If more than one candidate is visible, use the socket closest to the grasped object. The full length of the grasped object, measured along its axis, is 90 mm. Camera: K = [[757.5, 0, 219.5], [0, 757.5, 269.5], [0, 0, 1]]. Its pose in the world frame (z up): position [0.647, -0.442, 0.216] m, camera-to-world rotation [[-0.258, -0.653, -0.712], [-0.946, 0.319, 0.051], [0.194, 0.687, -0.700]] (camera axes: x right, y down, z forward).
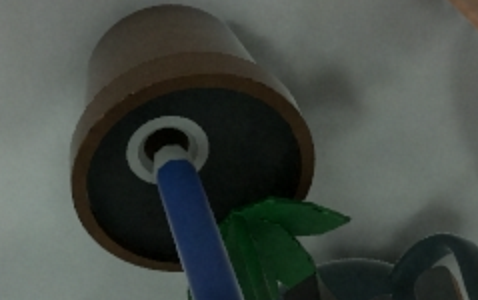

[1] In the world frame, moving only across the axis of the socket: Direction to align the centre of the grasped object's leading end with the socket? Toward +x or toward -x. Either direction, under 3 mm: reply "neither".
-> neither
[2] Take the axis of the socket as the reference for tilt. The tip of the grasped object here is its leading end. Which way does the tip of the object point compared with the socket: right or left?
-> Left
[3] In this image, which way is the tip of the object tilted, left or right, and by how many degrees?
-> Left, 3 degrees
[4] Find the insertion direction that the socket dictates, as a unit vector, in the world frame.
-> [0.00, 0.00, -1.00]
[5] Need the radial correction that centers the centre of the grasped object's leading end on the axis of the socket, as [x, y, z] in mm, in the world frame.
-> [-0.2, 0.1, 0.0]
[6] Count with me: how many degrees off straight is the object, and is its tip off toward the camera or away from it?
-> 4 degrees, toward the camera.
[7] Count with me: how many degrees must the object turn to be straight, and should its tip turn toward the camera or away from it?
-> 4 degrees, away from the camera.
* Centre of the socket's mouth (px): [168, 151]
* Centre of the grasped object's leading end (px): [170, 157]
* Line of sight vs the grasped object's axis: 40°
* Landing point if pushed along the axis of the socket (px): [168, 151]
